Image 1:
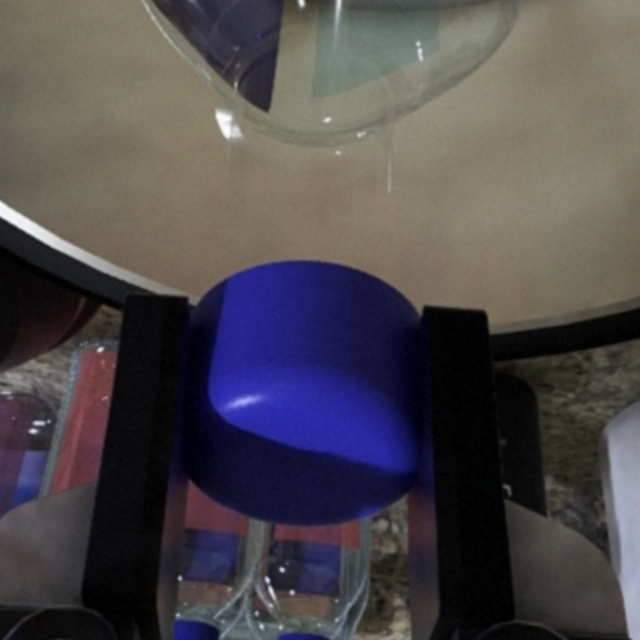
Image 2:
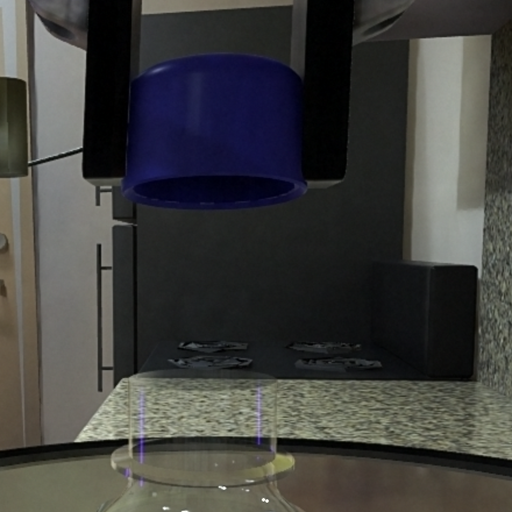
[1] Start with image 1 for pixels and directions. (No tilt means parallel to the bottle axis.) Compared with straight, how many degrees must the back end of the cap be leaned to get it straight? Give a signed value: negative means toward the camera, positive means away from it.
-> +8°

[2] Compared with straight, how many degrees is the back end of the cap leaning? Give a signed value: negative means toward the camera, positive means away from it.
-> -8°

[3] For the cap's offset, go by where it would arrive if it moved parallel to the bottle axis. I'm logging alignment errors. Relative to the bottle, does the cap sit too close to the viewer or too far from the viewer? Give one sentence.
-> It sits too close to the viewer.

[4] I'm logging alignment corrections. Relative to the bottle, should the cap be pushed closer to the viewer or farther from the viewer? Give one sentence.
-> It should be pushed farther from the viewer.

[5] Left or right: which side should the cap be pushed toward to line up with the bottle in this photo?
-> left

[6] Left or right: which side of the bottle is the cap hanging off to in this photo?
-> right

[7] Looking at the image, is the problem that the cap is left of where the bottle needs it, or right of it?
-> It's right of it.
